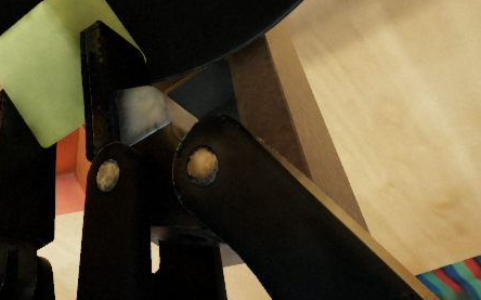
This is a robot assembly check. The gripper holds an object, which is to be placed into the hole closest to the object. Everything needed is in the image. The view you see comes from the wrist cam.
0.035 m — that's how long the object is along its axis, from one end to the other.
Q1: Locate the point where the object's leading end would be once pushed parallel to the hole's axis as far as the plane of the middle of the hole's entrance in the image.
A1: [169, 156]
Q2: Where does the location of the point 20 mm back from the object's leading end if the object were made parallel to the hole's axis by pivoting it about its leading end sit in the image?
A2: [54, 67]
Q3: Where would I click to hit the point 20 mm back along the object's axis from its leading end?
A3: [63, 50]
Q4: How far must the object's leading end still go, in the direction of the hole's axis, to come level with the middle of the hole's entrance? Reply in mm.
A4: 35 mm
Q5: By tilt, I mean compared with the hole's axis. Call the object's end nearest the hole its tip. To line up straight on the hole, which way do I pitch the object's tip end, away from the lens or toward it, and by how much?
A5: Away from the lens, 25°
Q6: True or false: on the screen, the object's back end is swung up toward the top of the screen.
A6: True
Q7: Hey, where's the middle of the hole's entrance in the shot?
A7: [199, 108]
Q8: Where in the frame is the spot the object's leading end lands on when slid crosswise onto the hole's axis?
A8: [136, 52]
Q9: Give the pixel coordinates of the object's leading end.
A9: [100, 102]
